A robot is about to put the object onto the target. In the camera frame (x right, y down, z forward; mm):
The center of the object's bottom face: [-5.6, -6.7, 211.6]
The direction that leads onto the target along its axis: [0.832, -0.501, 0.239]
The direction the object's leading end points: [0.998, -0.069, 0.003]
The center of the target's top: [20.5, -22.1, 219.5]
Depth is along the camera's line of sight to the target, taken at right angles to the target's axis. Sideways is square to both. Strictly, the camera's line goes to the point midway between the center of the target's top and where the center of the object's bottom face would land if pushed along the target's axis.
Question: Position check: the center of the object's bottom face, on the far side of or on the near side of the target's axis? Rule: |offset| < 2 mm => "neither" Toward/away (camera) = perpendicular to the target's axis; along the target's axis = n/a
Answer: neither
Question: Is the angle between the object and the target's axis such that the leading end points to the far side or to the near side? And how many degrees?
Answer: near side, 15 deg
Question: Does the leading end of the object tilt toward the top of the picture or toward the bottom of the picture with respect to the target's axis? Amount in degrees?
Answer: down, 26 deg
